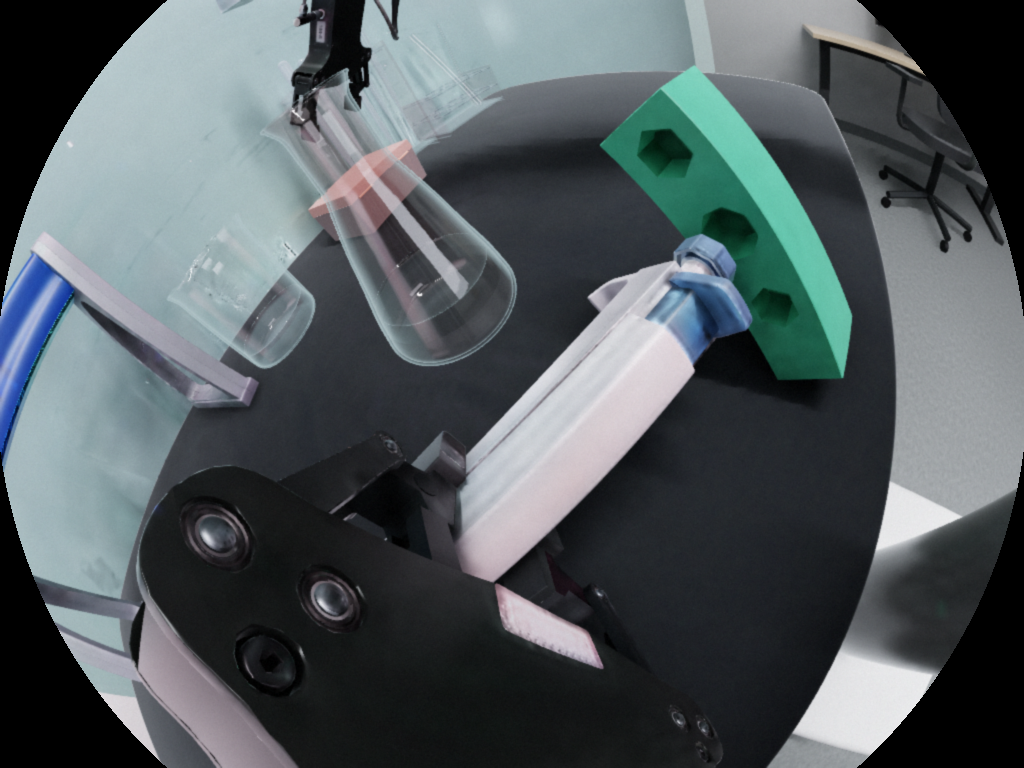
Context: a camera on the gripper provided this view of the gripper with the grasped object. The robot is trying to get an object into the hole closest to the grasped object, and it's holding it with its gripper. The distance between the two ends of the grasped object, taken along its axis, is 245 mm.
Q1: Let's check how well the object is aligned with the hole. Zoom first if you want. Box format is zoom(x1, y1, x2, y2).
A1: zoom(540, 170, 880, 510)
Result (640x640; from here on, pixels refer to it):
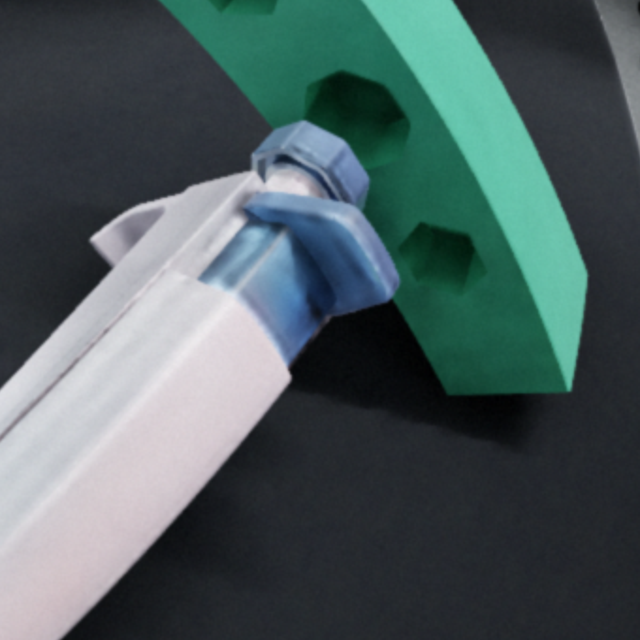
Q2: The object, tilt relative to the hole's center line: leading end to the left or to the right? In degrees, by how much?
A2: 8.8 degrees right
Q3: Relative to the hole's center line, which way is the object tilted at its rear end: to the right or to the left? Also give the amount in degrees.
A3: 8.8 degrees left
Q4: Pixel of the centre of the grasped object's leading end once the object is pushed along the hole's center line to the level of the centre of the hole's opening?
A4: [347, 113]
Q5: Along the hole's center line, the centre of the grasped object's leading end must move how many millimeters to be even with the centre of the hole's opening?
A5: 15.6 mm
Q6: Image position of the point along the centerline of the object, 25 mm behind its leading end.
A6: [235, 273]
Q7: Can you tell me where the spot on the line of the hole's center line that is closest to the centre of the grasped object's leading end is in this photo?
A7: [330, 175]
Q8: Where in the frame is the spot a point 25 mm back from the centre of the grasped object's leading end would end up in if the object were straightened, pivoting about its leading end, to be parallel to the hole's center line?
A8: [264, 276]
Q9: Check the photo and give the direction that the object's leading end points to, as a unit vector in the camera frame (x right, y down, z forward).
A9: [0.69, -0.73, 0.03]
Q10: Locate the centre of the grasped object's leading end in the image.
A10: [321, 166]
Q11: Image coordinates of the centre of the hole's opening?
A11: [355, 121]
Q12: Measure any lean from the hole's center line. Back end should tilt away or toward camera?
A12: toward
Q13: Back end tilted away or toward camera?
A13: away
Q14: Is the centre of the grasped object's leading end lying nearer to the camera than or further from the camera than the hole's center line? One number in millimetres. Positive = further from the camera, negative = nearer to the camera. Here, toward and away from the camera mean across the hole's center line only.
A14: -0.6
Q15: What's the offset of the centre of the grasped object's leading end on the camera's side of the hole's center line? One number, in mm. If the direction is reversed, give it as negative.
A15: +0.6
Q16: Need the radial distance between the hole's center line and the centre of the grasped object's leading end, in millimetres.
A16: 2.0
